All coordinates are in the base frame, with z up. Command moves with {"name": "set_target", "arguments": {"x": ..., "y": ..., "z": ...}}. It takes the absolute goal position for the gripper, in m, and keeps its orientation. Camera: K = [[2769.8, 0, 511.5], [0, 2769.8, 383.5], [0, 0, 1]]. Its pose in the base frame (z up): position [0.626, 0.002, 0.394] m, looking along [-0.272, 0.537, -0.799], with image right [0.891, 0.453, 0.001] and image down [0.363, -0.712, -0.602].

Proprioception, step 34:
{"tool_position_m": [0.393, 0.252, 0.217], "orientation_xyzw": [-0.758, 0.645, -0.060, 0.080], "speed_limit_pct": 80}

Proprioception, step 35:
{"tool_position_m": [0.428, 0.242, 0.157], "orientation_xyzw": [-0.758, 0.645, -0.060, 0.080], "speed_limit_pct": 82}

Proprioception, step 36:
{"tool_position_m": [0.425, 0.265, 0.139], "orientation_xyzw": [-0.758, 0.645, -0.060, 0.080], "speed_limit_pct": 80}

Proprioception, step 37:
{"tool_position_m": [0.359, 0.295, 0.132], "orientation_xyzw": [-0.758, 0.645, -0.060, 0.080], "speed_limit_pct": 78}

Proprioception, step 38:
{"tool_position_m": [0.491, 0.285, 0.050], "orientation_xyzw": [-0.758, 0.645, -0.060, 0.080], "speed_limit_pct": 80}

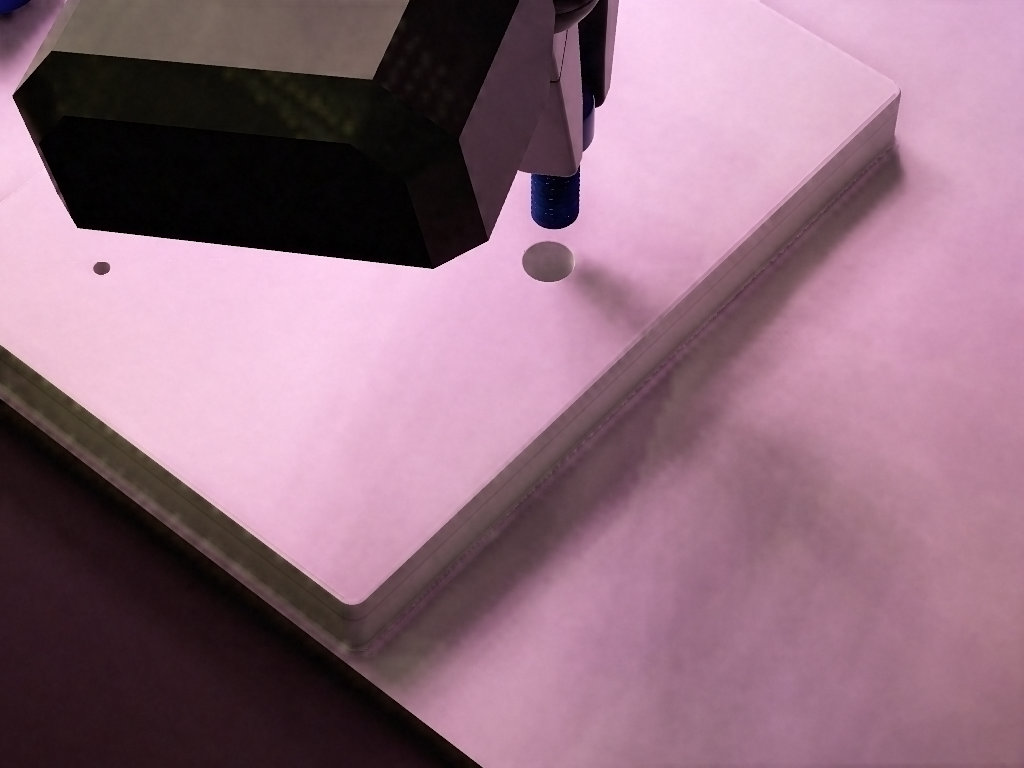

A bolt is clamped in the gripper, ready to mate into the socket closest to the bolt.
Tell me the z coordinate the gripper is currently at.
0.050 m

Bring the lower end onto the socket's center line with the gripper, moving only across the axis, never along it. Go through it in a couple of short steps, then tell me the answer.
Now at [0.491, 0.285, 0.050]
Move by [0.001, -0.004, 0.000]
x: 0.491 + 0.001 = 0.492
y: 0.285 - 0.004 = 0.281
z: 0.050 + 0.000 = 0.050
=> {"name": "set_target", "arguments": {"x": 0.492, "y": 0.281, "z": 0.050}}

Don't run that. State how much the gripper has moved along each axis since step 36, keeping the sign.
[0.066, 0.020, -0.089]
